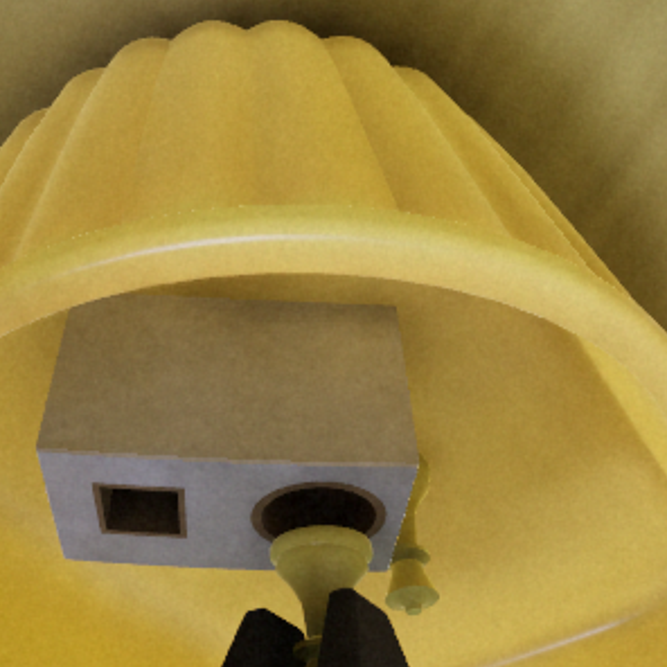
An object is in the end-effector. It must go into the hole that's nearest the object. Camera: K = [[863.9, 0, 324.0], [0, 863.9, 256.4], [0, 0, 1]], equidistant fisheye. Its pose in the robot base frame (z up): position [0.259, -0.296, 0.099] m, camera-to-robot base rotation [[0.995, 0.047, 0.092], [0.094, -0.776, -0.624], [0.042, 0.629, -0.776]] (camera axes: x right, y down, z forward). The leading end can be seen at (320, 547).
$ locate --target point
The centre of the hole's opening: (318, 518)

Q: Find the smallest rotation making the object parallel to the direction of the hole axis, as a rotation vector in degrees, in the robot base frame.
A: [-5, -1, 0]
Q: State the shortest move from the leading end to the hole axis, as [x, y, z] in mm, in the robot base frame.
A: [-0.6, 4.3, 0.0]
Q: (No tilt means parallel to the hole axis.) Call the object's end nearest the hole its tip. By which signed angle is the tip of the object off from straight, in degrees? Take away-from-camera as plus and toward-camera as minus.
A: -5°
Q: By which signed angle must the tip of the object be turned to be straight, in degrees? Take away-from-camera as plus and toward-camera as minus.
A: +5°
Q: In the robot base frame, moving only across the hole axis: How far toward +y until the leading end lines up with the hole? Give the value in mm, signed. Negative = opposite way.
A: +4.3
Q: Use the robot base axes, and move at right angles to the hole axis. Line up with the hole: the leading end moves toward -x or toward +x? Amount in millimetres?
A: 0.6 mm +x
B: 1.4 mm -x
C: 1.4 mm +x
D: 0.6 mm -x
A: D
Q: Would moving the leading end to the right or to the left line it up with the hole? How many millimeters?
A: Left, 0.1 mm
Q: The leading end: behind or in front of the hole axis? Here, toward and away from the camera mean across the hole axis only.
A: Behind
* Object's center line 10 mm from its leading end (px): (323, 601)
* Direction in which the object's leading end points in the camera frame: [-0.05, -0.70, 0.72]
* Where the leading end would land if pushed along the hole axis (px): (320, 532)
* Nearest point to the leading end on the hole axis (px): (319, 533)
